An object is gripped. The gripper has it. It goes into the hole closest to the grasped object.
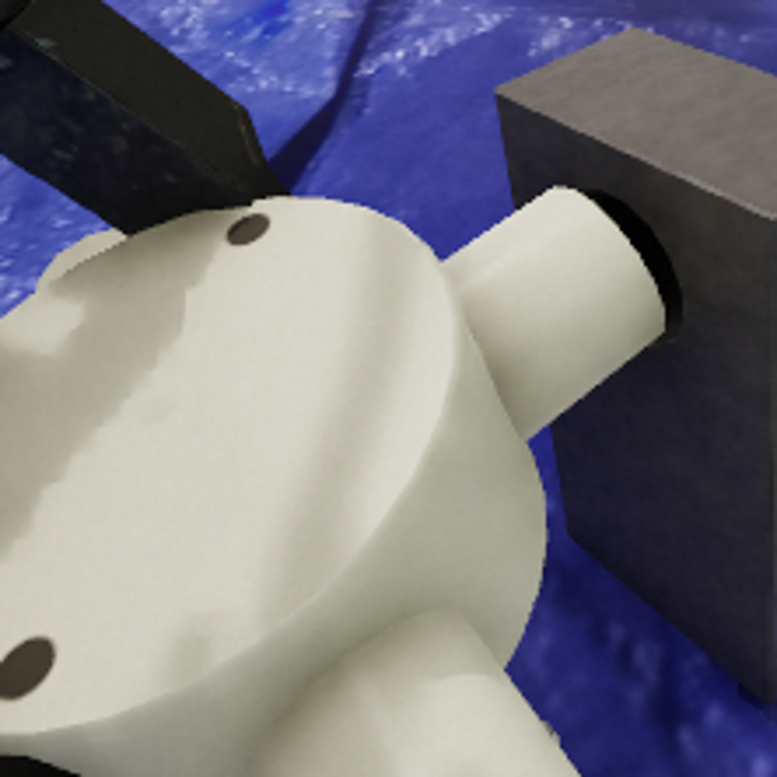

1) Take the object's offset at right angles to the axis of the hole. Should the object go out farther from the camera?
Yes
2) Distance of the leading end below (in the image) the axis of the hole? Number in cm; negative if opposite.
-0.19
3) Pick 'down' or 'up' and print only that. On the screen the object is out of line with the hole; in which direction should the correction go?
down
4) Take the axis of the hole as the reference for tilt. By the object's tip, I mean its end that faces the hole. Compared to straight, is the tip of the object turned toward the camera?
Yes
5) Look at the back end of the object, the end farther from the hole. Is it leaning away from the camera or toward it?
Away
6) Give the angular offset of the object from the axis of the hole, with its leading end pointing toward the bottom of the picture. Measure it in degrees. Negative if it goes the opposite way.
-5
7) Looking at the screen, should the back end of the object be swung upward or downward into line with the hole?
upward
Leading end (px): (607, 261)
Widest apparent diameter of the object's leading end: 182 px
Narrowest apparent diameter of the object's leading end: 55 px
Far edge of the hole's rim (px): (582, 292)
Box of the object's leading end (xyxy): [552, 184, 667, 335]
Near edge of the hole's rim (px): (662, 244)
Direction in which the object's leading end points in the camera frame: [0.76, -0.57, 0.31]
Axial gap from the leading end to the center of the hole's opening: 0.48 cm
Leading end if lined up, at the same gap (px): (594, 285)
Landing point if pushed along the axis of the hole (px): (633, 245)
